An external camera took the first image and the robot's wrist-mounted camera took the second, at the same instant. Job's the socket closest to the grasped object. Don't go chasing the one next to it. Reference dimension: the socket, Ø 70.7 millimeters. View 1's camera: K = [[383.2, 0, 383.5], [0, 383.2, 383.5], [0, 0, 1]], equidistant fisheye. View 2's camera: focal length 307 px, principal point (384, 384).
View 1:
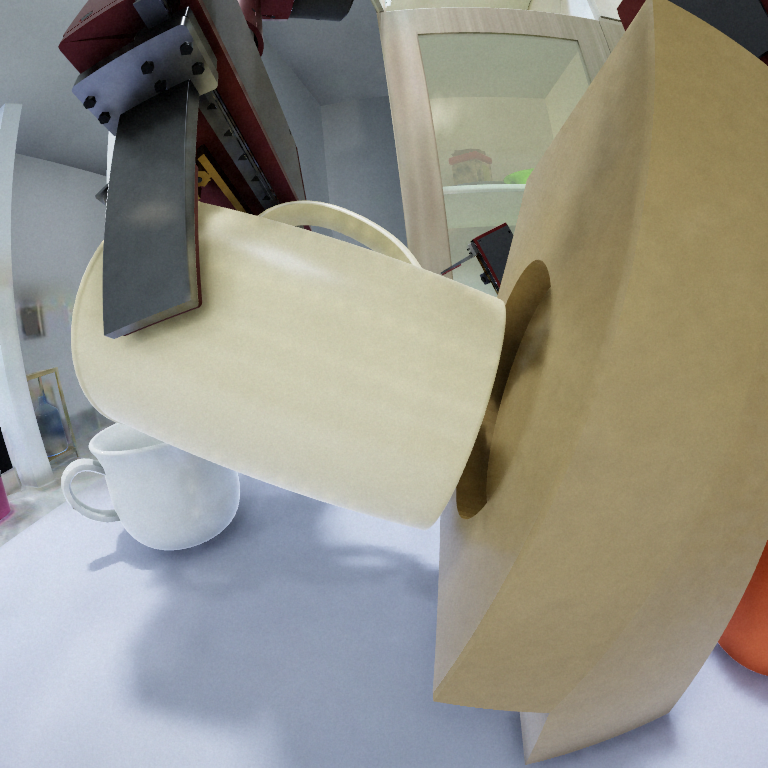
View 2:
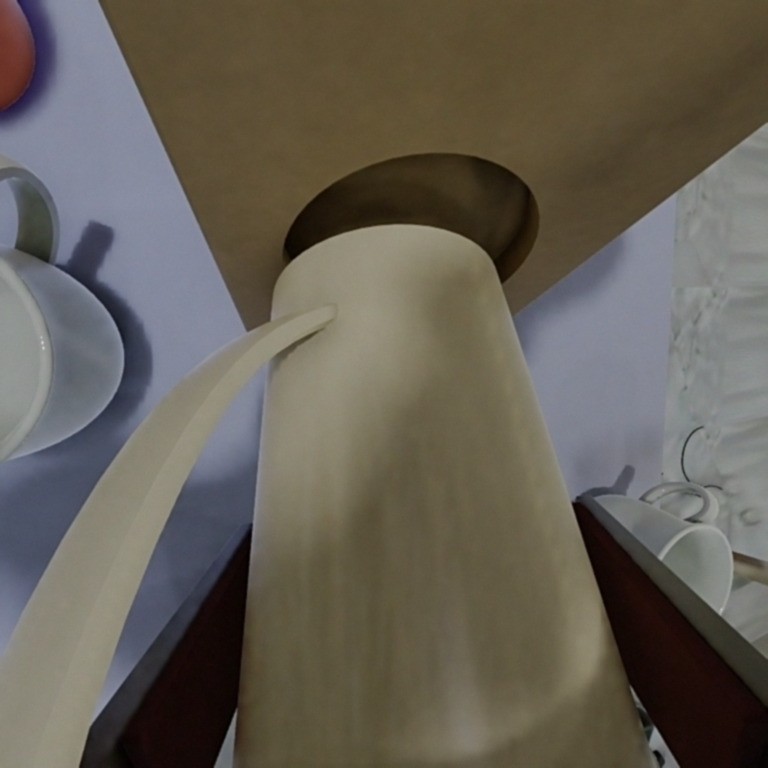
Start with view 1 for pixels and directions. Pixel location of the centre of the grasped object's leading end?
(463, 415)
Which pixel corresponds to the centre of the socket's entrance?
(497, 387)
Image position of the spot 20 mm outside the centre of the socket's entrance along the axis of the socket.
(425, 366)
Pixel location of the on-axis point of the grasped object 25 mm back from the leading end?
(380, 387)
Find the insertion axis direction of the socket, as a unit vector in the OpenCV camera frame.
[0.96, 0.28, -0.08]
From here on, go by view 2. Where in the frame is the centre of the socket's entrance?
(408, 270)
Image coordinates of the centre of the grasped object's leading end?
(385, 306)
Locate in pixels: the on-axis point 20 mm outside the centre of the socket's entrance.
(417, 332)
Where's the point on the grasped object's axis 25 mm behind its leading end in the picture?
(393, 381)
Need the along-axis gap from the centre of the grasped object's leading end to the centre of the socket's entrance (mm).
5.9 mm
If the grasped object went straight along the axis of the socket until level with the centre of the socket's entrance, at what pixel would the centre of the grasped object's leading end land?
(383, 290)
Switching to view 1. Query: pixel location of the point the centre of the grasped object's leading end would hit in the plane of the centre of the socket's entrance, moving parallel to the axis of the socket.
(482, 420)
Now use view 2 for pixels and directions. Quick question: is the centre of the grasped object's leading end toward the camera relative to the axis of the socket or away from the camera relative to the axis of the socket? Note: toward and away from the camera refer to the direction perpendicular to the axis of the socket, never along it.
away
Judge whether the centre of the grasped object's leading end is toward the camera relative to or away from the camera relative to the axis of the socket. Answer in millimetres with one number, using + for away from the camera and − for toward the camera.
8.8
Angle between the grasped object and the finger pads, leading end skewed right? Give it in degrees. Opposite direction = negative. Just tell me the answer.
-0.4
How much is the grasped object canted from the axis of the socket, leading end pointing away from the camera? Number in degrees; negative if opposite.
2.4
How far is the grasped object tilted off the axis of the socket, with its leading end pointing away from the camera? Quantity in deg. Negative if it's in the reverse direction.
2.4
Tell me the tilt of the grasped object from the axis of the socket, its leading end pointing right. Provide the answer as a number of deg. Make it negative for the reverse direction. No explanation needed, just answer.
0.6
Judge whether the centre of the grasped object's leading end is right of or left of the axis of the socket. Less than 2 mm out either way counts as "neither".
left
